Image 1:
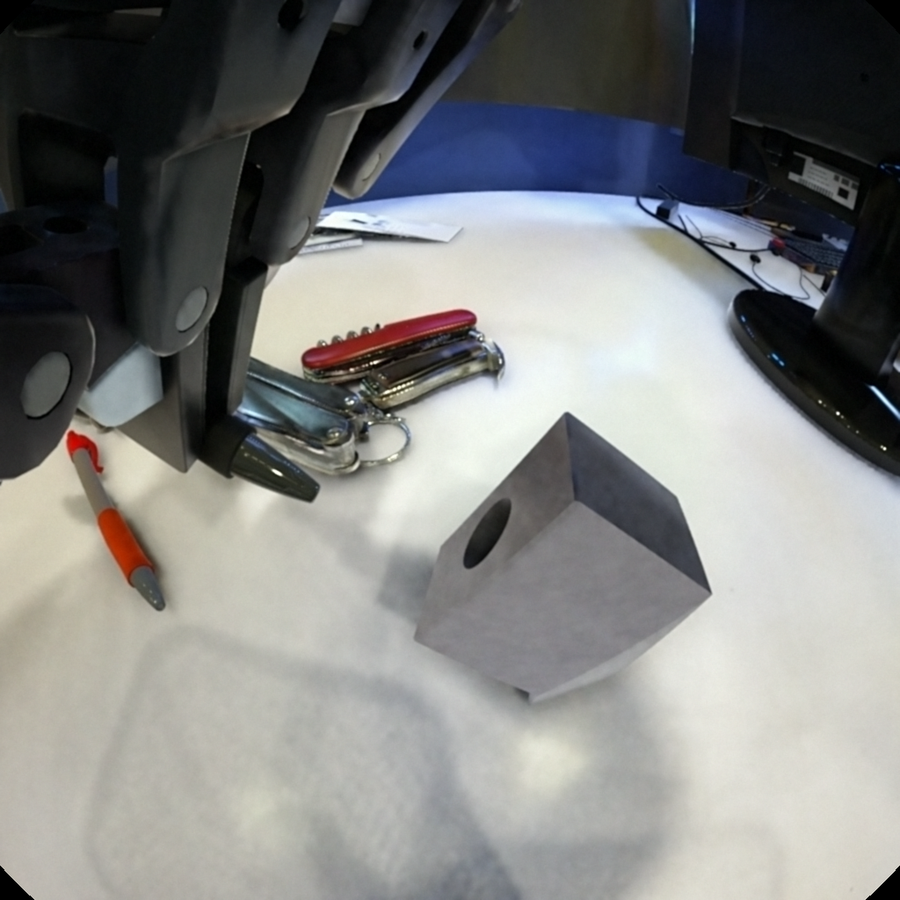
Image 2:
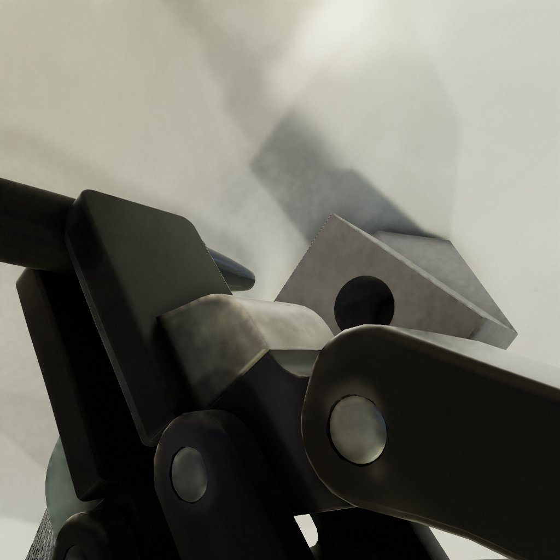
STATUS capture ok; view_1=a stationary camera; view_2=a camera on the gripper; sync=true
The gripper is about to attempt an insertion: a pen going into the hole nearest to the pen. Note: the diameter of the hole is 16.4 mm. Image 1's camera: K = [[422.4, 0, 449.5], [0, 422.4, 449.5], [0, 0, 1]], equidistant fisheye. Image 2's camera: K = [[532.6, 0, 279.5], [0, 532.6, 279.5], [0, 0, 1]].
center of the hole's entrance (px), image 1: (486, 533)
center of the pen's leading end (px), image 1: (317, 495)
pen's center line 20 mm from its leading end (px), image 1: (231, 446)
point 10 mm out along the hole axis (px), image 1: (444, 507)
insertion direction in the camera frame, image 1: [0.83, 0.54, 0.14]
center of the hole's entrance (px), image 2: (363, 307)
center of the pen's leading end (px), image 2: (249, 280)
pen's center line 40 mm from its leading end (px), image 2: (76, 235)
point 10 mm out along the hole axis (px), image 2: (344, 301)
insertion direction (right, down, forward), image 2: [0.56, 0.18, 0.81]
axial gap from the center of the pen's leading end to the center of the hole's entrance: 32 mm
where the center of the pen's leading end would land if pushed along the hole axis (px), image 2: (324, 303)
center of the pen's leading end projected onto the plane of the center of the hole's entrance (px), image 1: (455, 577)
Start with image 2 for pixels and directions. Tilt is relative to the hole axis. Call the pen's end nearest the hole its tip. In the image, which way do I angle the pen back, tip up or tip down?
Tip down
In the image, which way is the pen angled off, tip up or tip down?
Tip up
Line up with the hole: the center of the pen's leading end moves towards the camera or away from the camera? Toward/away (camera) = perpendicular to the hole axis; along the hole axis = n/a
towards
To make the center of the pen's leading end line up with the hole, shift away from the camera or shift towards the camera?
towards
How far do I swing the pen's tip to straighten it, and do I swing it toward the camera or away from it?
4°, away from the camera
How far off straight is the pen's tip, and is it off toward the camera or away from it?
4°, toward the camera
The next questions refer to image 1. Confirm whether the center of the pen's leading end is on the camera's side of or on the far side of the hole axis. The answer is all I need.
far side
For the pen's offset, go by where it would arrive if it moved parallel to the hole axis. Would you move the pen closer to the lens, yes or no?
Yes
